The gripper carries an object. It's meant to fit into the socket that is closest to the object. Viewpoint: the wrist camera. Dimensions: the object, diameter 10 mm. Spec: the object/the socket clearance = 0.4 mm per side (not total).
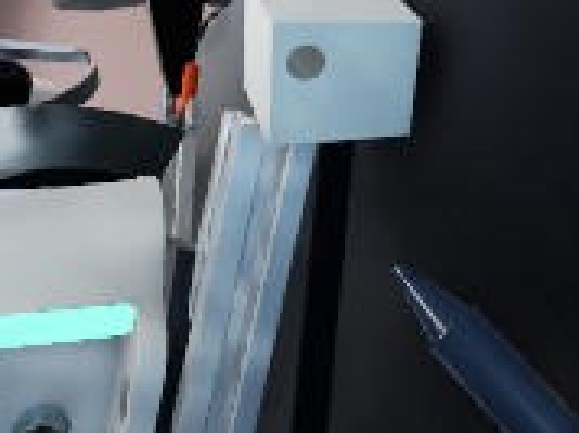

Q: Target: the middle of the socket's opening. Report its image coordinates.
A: [306, 62]
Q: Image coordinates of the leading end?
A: [396, 265]
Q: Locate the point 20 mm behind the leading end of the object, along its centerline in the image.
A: [475, 353]
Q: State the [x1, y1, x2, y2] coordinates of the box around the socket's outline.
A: [286, 44, 325, 80]
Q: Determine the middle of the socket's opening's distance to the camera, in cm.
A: 21.0 cm
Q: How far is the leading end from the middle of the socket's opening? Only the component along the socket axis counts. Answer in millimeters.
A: 93.5 mm
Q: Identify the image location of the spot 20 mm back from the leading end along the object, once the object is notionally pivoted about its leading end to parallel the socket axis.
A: [438, 344]
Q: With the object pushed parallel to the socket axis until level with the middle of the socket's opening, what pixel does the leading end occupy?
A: [286, 64]
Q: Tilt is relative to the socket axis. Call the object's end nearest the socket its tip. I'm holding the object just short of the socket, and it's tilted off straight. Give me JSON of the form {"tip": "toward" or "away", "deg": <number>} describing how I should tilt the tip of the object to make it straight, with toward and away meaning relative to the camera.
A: {"tip": "away", "deg": 37}
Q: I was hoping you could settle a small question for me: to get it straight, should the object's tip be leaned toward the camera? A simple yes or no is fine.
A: No
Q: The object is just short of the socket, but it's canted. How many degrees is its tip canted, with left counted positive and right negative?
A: +12°
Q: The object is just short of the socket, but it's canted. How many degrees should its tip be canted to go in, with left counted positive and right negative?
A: -12°
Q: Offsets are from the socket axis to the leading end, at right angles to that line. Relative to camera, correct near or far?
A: Far
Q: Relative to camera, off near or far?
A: Near
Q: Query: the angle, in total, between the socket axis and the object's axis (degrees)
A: 39
